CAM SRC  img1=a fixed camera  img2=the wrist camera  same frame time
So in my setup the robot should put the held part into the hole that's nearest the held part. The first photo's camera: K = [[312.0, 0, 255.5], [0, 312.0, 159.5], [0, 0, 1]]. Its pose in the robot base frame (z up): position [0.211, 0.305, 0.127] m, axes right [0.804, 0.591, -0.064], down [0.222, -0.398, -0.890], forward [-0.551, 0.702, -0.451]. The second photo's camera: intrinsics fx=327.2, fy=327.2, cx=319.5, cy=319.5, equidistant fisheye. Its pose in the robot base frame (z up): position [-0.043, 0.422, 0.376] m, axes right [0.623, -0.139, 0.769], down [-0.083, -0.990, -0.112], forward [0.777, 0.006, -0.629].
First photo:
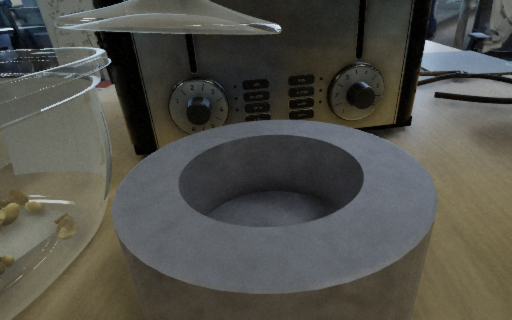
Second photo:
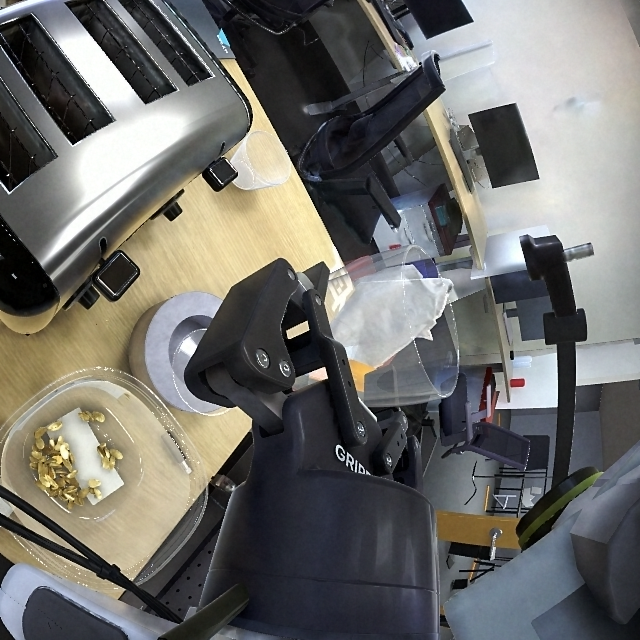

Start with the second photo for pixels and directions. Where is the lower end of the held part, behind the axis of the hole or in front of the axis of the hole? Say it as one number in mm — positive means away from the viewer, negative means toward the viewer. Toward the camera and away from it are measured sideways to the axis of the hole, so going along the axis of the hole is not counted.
-26.1
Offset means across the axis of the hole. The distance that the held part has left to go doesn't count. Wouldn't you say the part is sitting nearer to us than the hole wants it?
Yes
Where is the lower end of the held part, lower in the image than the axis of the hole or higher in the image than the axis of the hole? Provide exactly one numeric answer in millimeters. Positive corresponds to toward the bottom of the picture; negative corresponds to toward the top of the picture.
20.0
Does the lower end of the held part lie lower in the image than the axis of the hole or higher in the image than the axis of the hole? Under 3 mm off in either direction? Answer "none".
Lower
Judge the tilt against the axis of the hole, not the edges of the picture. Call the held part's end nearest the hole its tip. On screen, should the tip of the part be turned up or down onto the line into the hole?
up
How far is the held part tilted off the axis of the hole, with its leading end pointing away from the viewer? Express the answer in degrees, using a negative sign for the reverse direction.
-1
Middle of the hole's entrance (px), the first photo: [269, 169]
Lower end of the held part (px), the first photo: [176, 30]
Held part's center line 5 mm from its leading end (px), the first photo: [175, 16]
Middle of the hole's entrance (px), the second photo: [202, 352]
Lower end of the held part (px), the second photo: [210, 372]
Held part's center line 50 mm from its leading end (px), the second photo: [244, 365]
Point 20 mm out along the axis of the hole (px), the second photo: [211, 351]
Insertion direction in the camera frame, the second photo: [-0.77, 0.11, 0.63]
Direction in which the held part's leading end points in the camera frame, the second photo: [-0.77, 0.22, 0.60]
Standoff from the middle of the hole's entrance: 60.4 mm
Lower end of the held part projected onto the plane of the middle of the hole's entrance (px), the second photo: [181, 371]
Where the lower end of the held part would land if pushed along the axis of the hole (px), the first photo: [199, 169]
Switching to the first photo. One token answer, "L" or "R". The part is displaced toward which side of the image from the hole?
L
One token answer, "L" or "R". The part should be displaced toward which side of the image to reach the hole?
R
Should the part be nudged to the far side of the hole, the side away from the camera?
No
